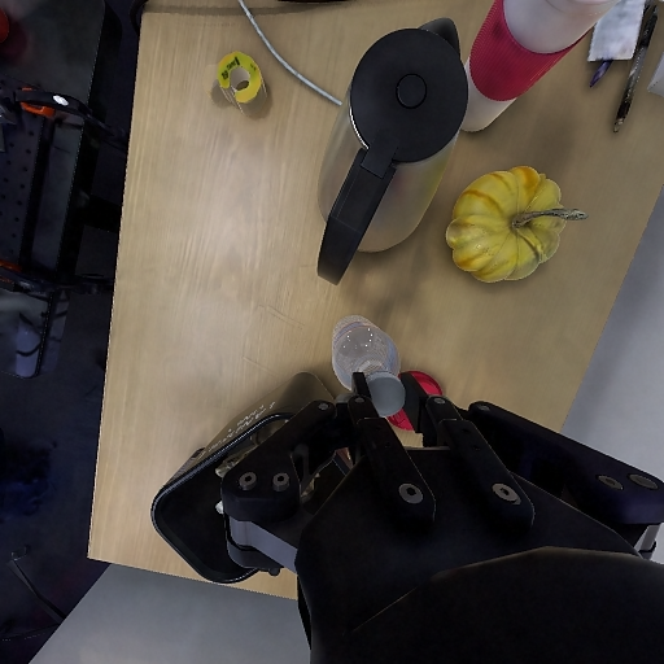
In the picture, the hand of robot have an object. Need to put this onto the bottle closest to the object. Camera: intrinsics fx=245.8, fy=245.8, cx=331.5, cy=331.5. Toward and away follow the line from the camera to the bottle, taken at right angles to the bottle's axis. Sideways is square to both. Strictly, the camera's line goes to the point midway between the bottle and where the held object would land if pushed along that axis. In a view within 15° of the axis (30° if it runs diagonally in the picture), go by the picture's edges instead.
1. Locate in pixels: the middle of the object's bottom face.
(380, 389)
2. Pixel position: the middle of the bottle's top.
(373, 377)
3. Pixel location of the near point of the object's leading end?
(371, 371)
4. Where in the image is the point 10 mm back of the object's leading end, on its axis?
(383, 395)
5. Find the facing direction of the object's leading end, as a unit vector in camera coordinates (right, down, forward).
[0.01, -0.15, 0.99]
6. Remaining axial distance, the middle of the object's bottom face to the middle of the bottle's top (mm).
Hard to tell at this size: roughly 8 to 28 mm. A closer look would help.
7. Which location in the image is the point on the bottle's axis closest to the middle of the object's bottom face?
(379, 388)
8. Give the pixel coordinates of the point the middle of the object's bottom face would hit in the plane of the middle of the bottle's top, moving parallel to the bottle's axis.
(375, 379)
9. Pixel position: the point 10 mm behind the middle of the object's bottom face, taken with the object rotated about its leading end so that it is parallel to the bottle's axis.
(383, 396)
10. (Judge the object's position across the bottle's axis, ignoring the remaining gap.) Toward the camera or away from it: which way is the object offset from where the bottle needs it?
Away
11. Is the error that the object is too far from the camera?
Yes
